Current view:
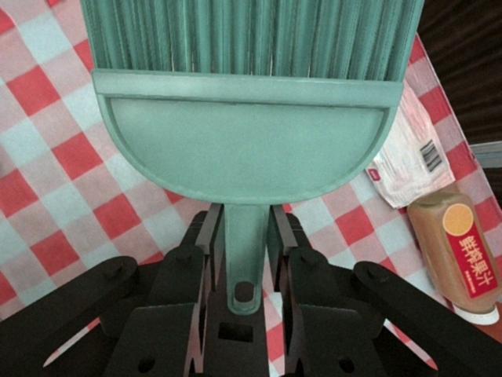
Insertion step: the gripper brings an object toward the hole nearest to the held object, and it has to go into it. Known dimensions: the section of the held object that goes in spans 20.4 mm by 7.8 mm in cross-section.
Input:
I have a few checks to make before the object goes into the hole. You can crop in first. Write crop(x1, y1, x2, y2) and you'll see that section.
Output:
crop(160, 170, 350, 360)
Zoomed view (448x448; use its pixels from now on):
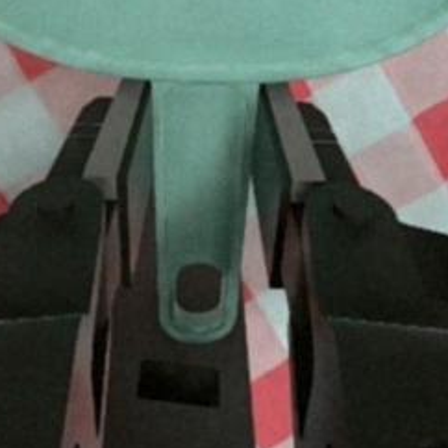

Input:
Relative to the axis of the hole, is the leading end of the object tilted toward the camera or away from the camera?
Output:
Away

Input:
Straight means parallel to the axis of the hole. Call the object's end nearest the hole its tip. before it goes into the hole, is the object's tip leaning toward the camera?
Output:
no

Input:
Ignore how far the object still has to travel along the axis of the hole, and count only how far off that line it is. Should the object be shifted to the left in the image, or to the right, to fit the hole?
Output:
It should be shifted to the left.

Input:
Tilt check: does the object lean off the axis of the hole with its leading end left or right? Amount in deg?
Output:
9.9° right

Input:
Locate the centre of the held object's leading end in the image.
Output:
(197, 331)

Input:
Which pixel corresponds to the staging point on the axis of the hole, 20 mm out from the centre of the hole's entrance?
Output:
(192, 334)

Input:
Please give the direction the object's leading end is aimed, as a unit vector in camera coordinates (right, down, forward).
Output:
[-0.04, 0.93, 0.36]

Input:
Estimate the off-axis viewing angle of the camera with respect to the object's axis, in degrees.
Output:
37.2

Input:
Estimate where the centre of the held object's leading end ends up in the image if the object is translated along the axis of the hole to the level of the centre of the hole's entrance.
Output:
(181, 385)
